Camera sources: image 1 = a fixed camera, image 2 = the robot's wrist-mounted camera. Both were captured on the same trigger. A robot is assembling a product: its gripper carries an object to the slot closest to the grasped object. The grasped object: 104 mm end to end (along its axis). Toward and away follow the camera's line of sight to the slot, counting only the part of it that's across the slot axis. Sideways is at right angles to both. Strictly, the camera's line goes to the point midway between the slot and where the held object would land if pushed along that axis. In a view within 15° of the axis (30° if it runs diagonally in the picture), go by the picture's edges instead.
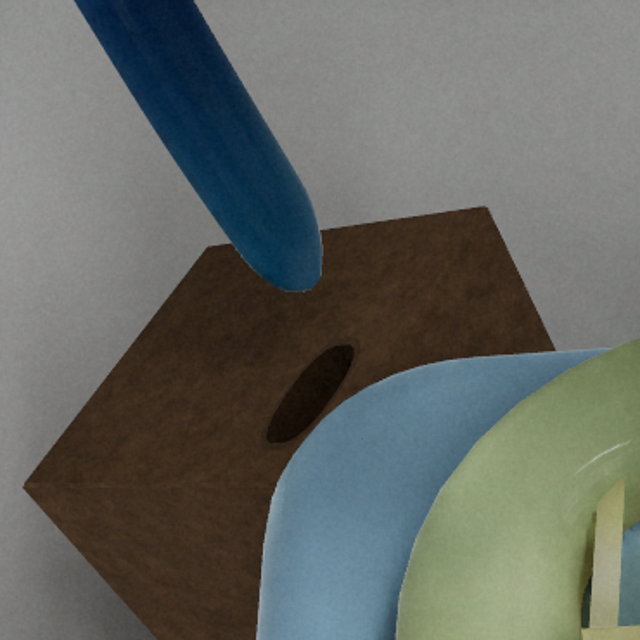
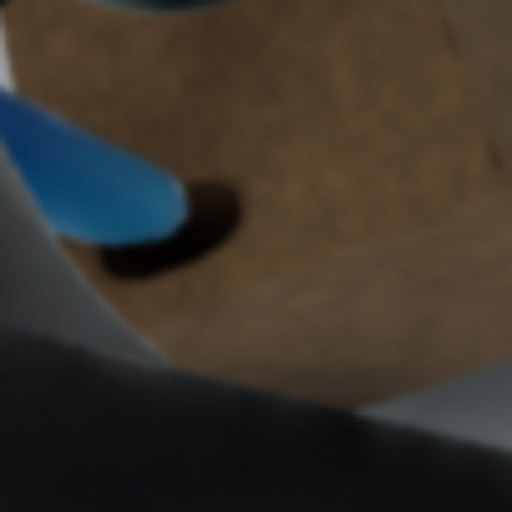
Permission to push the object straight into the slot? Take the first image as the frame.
Not yet. Shift the object 6 mm left. Then guide it straight in.
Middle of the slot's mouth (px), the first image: (310, 392)
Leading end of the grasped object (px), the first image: (311, 282)
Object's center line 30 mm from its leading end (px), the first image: (150, 20)
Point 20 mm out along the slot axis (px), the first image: (215, 246)
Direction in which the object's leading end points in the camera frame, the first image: [0.43, 0.61, 0.66]
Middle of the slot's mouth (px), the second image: (168, 231)
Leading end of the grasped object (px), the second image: (162, 227)
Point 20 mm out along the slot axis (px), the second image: (55, 175)
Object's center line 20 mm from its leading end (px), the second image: (37, 165)
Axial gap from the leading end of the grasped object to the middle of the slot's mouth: 11 mm
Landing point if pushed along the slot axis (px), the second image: (222, 256)
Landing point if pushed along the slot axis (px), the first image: (359, 361)
